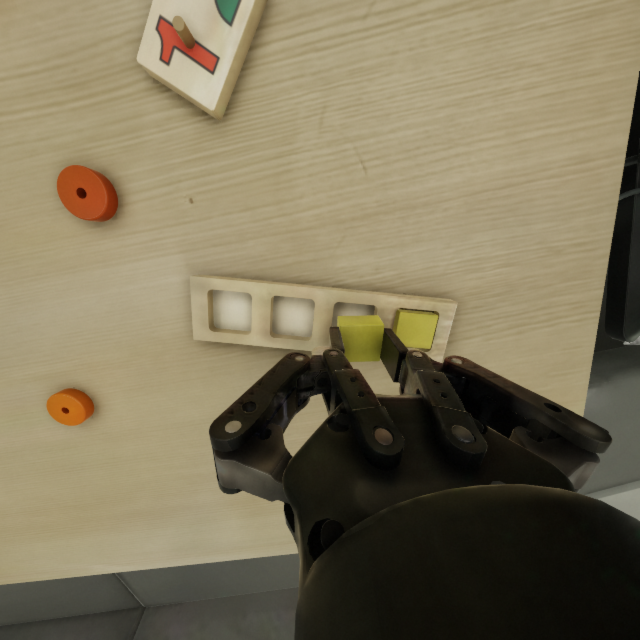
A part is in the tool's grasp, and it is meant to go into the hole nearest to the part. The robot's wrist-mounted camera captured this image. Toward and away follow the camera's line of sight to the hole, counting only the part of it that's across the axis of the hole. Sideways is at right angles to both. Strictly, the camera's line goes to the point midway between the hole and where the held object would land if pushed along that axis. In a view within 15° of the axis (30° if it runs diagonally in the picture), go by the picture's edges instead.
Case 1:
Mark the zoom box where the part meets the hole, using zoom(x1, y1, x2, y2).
zoom(300, 270, 400, 370)
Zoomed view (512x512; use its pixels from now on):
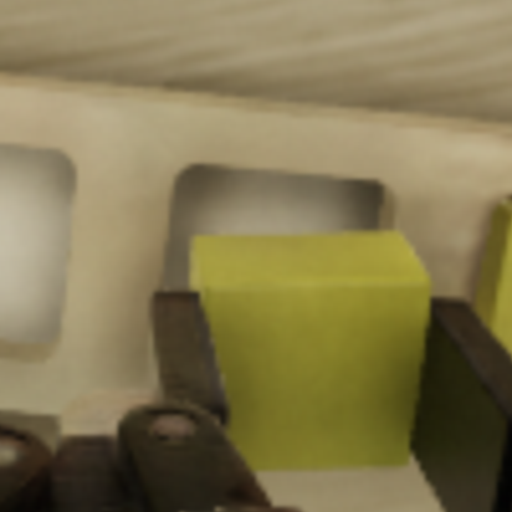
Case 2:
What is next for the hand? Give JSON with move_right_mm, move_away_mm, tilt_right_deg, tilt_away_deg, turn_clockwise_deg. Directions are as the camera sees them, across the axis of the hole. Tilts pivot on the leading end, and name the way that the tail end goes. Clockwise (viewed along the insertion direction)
{"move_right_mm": -0.1, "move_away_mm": -2.7, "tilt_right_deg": 1, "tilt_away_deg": -9, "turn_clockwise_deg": 6}
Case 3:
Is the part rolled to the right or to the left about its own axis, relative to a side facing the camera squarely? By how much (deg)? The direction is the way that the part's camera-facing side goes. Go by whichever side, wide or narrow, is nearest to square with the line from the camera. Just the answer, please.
21° right
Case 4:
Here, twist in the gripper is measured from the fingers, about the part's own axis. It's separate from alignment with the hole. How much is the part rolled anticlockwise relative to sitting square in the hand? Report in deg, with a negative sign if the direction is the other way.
2
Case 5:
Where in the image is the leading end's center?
[290, 323]
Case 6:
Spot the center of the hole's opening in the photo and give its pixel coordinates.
[272, 281]
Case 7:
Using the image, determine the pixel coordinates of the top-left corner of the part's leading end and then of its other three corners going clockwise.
[191, 232], [402, 229], [382, 408], [186, 412]
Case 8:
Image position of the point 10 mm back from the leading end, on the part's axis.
[302, 357]
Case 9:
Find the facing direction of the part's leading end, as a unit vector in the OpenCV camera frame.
[-0.03, -0.42, 0.91]
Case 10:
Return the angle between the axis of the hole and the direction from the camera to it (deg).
19
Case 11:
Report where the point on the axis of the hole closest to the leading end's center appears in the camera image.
[283, 308]
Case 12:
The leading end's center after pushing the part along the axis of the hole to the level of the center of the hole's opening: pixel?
[278, 295]
